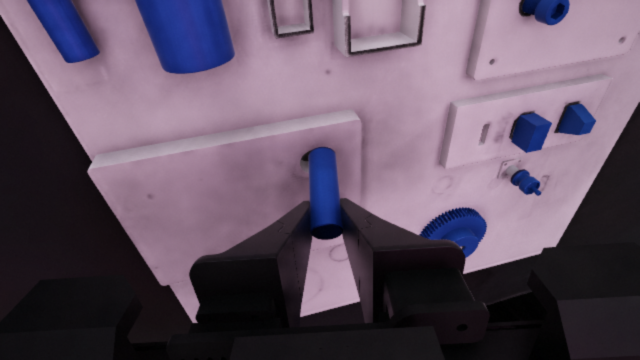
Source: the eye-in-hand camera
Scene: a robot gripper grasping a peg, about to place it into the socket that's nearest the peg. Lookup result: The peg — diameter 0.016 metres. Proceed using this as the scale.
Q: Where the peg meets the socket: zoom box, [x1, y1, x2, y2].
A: [240, 90, 410, 260]
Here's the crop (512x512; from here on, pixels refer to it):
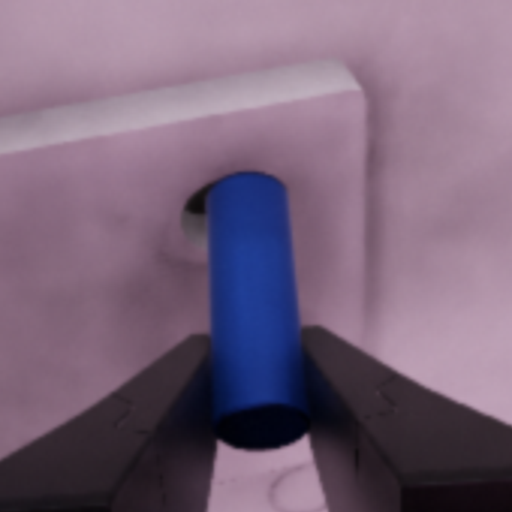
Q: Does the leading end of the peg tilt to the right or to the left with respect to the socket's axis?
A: right
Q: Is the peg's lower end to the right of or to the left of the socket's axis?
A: right
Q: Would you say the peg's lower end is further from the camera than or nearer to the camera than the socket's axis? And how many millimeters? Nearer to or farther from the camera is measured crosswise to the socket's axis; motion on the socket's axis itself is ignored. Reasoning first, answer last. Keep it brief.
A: Leading end at (247, 197), socket at (223, 216)
Gap along the axis ≈ 7.1 mm
Pushed straight in, it lands at (238, 178)
Its miss has a component of 29.5 px nearer to the camera
Scale that way ≈ 4.07 px/mm
Offset = 29.5 / 4.07 = 7.2 mm
Answer: 7.2 mm nearer
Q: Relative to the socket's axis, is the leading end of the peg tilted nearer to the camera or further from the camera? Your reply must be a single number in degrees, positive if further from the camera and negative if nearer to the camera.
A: -11
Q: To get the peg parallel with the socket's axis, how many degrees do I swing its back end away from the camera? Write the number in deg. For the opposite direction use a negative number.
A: -11
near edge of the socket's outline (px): (209, 184)
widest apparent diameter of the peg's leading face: 83 px
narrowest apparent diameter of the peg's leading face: 55 px
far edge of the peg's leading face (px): (259, 222)
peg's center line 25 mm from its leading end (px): (253, 303)
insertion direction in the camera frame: [-0.23, -0.60, 0.77]
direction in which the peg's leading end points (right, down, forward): [-0.04, -0.80, 0.61]
